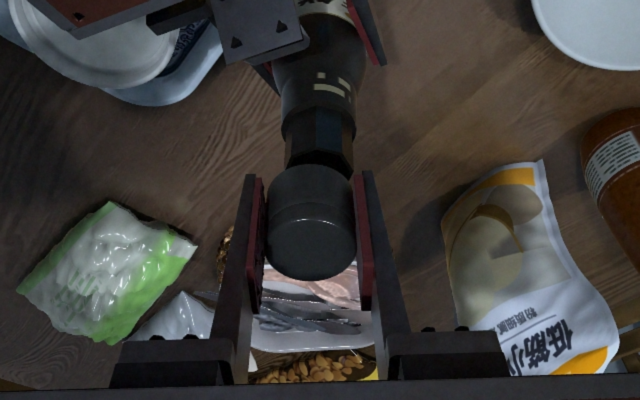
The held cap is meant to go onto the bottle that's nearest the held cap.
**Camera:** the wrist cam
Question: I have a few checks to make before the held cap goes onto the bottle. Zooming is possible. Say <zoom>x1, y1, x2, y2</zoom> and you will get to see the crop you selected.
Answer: <zoom>220, 110, 400, 290</zoom>
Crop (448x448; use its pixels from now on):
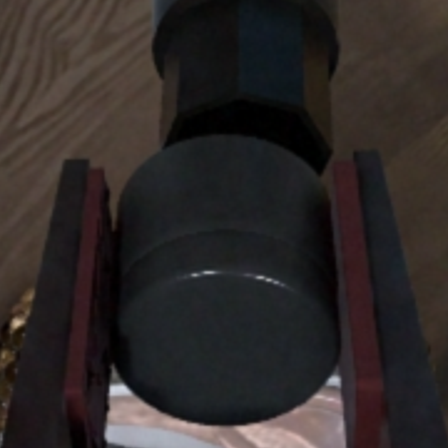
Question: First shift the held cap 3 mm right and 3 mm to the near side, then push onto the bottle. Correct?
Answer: Not yet. Swing the held cap's back end 7° to the far side, pivoting on its leading end. Then make that move, and push it straight on.
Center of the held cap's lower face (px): (224, 221)
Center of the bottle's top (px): (244, 157)
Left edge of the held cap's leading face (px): (115, 221)
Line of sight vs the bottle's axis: 44°
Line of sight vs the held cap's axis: 40°
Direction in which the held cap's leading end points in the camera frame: [-0.02, -0.64, 0.76]
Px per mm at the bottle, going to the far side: 4.9
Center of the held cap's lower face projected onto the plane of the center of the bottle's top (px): (225, 171)
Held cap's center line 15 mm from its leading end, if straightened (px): (222, 301)
